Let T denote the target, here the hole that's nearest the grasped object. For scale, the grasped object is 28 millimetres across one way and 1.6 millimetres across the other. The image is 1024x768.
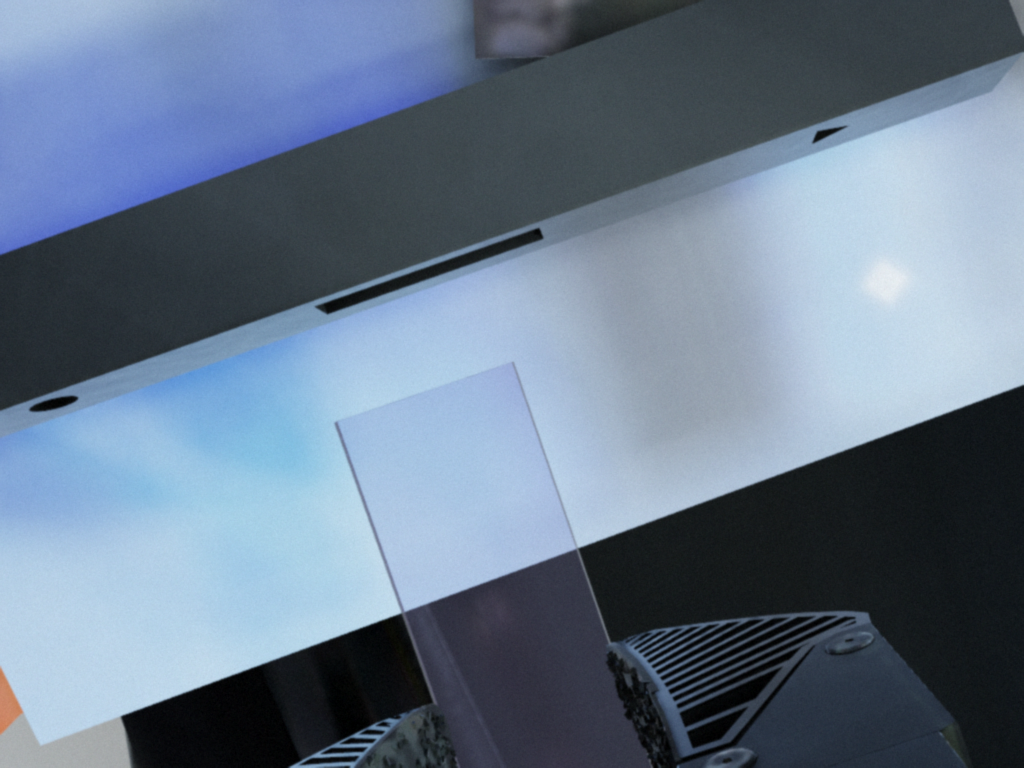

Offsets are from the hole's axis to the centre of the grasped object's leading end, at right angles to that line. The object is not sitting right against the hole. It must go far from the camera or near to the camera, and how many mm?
Near to the camera, by 7.1 mm.

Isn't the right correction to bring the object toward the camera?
Yes

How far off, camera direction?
7.1 mm too far from the camera.

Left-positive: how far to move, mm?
-6.3 mm

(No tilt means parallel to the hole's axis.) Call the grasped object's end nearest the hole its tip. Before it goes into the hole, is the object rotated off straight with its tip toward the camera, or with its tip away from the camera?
It's rotated with its tip toward the camera.
